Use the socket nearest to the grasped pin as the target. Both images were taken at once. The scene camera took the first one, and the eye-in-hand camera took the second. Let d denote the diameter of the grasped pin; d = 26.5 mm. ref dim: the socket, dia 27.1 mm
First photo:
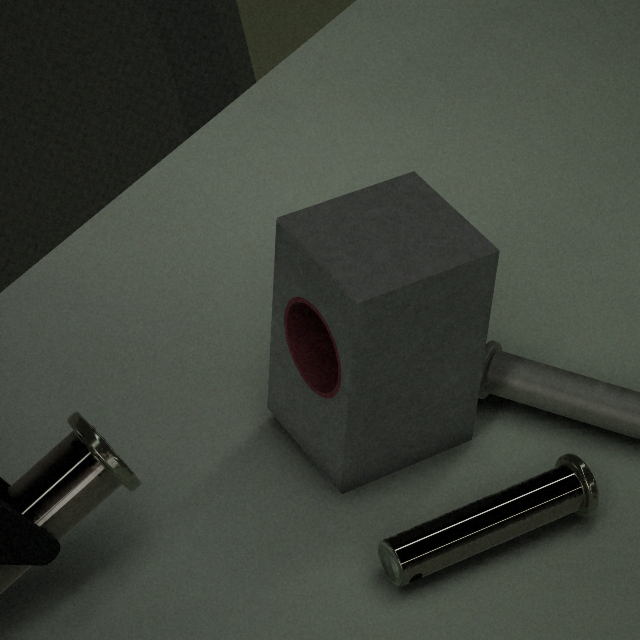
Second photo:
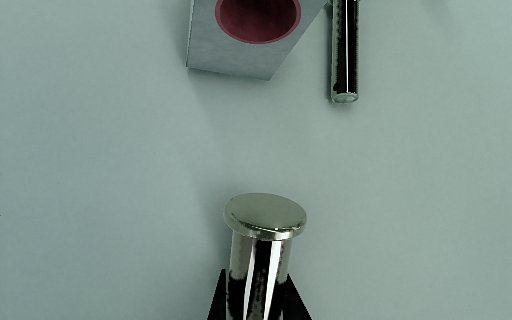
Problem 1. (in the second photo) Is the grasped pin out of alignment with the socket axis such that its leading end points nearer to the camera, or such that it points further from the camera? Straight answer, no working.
Nearer
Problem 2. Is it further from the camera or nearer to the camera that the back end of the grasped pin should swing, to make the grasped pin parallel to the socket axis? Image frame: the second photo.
Nearer
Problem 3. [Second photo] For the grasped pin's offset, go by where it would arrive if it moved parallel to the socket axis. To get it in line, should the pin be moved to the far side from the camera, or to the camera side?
To the camera side, 4.6 mm.
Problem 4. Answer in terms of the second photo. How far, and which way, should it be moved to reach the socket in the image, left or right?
3.1 mm left
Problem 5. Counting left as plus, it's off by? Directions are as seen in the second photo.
-3.1 mm
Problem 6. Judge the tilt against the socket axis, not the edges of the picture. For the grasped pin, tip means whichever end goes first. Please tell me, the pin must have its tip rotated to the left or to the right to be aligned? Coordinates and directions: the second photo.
To the left.
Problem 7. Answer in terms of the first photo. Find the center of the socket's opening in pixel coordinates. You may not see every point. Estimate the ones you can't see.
[312, 347]
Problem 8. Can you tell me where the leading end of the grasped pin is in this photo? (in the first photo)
[110, 446]
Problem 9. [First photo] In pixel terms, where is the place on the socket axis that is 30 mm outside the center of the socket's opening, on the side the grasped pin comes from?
[220, 382]
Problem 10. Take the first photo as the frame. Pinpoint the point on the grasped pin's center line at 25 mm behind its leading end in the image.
[39, 509]
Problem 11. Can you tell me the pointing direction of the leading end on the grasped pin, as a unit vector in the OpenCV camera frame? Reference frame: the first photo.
[0.74, -0.66, 0.11]
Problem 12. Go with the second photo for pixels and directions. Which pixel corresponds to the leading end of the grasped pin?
[266, 207]
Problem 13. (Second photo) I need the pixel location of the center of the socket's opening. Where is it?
[258, 17]
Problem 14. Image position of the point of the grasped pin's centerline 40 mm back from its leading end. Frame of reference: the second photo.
[253, 310]
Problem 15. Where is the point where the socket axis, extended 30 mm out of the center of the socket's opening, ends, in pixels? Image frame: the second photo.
[257, 95]
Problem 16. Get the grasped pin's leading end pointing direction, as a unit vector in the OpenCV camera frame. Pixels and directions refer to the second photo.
[0.10, -0.96, -0.26]
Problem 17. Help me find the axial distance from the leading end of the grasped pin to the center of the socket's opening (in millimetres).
66.3 mm
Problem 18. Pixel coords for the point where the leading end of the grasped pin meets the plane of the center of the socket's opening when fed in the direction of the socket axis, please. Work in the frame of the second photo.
[266, 26]
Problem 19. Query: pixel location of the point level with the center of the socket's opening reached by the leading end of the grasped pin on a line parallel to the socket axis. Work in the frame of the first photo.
[319, 365]
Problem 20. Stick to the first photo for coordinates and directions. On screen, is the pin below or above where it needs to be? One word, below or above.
below
